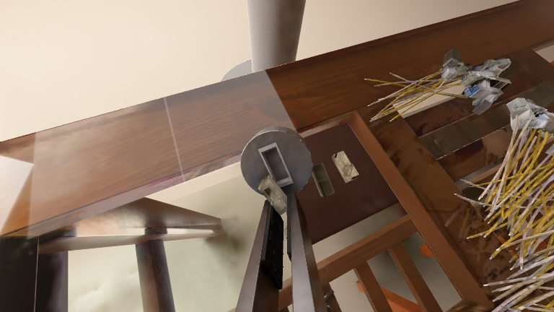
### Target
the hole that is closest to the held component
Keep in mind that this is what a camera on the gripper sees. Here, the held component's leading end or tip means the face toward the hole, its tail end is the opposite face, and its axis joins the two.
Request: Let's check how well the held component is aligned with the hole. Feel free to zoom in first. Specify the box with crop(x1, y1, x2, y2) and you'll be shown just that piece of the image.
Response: crop(220, 110, 340, 230)
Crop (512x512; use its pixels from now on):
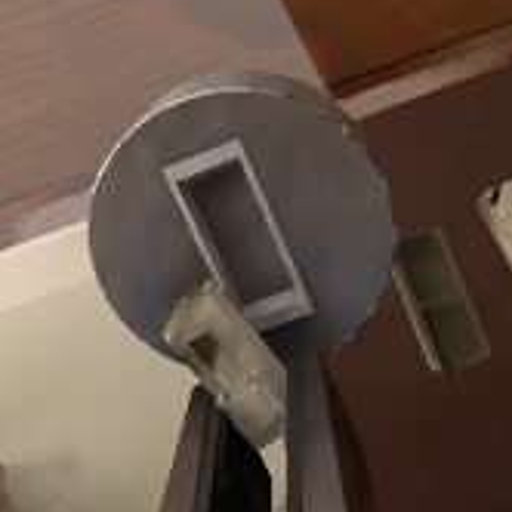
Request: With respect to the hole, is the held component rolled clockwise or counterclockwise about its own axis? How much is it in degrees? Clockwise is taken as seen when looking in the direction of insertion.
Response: 16° counterclockwise
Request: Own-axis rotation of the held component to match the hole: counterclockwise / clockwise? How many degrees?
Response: 16° clockwise
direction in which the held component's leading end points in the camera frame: [0.09, -0.23, 0.97]
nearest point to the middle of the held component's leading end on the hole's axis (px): [237, 256]
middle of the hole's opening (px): [240, 242]
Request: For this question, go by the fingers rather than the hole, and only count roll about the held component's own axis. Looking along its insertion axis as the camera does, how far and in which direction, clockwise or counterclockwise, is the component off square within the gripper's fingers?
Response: It's 16° counterclockwise off square in the fingers.
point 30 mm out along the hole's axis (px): [227, 321]
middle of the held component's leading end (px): [237, 354]
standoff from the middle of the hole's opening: 6 mm
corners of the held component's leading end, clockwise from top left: [164, 311], [211, 276], [310, 396], [262, 428]
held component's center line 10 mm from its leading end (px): [231, 380]
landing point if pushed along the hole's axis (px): [239, 336]
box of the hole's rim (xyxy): [175, 156, 302, 322]
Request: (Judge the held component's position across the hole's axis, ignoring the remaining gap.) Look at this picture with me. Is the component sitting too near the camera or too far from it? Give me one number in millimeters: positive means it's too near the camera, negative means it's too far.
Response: -18 mm
